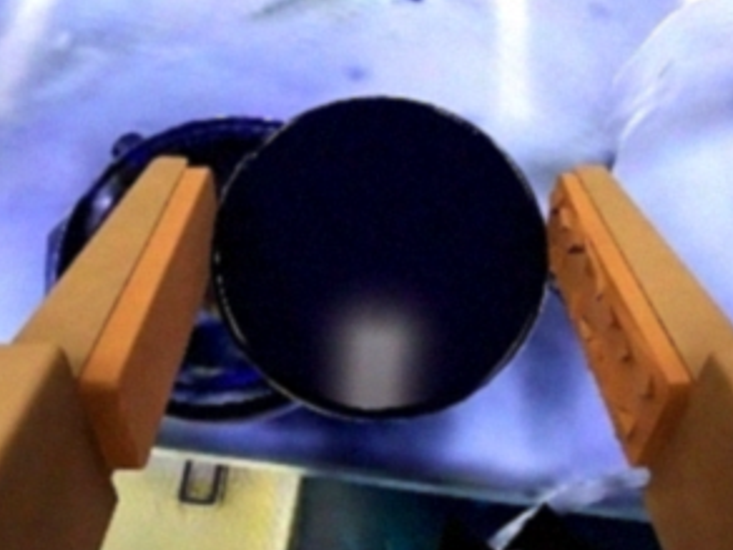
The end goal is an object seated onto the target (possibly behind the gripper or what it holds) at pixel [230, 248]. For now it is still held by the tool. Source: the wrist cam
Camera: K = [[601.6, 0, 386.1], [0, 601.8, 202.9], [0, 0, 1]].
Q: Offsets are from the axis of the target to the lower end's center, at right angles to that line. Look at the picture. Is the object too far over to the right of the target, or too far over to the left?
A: right
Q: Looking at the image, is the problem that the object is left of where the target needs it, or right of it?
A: It's right of it.
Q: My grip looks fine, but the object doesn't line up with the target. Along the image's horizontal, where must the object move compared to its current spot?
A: To the left of it.
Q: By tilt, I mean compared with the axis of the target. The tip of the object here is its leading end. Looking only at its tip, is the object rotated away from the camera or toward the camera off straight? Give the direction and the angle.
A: Away from the camera, 6°
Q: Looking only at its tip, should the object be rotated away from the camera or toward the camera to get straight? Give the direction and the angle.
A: Toward the camera, 6°
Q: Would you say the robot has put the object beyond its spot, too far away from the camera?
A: No
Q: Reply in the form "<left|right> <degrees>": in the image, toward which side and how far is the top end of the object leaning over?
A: left 3
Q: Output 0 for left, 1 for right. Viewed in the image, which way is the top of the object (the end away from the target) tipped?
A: 0
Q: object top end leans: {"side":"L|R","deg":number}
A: {"side":"L","deg":3}
